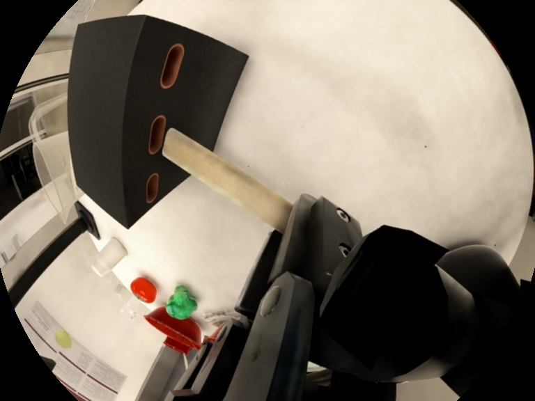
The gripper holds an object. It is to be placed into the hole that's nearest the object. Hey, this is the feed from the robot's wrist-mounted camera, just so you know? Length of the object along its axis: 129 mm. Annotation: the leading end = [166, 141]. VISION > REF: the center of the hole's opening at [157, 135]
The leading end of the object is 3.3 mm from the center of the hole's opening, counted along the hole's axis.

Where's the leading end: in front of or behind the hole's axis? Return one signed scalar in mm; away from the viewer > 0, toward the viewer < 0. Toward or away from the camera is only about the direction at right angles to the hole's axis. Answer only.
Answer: 4
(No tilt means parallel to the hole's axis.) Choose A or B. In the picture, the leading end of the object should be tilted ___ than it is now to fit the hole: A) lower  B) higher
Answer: A
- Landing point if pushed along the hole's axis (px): [161, 138]
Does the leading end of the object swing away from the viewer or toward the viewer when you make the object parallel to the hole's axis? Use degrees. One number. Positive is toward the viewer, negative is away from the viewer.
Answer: 0
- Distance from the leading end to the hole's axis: 4 mm
